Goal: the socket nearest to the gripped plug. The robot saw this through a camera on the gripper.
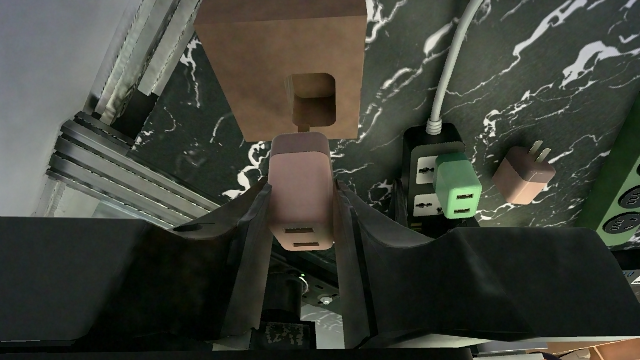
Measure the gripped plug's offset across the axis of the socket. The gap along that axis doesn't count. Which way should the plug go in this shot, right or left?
It should go right.

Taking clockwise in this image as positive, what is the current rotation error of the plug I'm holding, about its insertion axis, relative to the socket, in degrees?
-4°

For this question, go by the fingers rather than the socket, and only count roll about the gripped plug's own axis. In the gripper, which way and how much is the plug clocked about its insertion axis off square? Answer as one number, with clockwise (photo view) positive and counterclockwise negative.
-9°

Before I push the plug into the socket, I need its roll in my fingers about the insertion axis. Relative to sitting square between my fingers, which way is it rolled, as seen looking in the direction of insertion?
Counterclockwise

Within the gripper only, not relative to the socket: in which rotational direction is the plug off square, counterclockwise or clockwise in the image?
Counterclockwise
